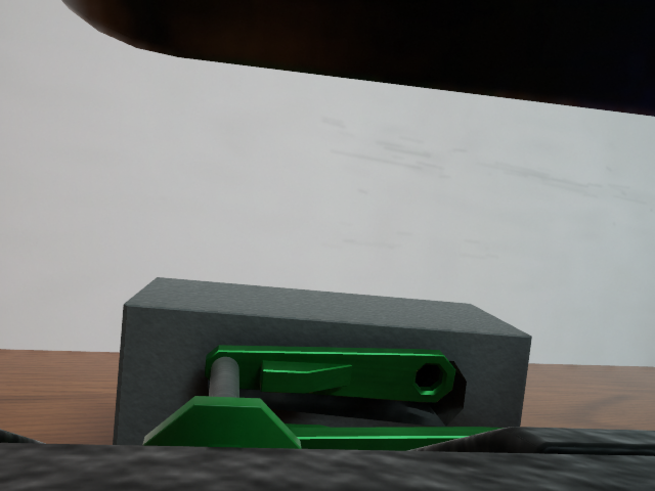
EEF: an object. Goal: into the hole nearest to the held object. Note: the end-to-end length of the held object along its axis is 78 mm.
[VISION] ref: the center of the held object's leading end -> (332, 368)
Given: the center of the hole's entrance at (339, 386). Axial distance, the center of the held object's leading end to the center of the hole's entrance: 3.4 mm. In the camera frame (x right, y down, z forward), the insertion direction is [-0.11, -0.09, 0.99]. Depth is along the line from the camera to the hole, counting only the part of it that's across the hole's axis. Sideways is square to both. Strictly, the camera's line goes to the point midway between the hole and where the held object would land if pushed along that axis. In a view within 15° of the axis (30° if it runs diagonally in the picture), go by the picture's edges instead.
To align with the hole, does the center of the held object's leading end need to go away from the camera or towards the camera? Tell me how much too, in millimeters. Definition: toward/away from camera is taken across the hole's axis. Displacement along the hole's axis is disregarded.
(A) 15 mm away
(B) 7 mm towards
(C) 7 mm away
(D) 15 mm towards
C
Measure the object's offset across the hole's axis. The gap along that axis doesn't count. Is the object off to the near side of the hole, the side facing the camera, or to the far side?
near
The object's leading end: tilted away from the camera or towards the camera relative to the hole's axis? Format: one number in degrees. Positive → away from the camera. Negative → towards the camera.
-8
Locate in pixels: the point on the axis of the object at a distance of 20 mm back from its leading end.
(345, 404)
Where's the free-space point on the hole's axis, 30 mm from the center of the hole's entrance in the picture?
(357, 430)
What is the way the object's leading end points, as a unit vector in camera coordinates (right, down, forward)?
[-0.15, -0.22, 0.96]
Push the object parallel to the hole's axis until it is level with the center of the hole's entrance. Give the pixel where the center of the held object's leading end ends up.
(330, 364)
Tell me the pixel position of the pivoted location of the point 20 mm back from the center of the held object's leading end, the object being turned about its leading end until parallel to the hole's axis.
(342, 393)
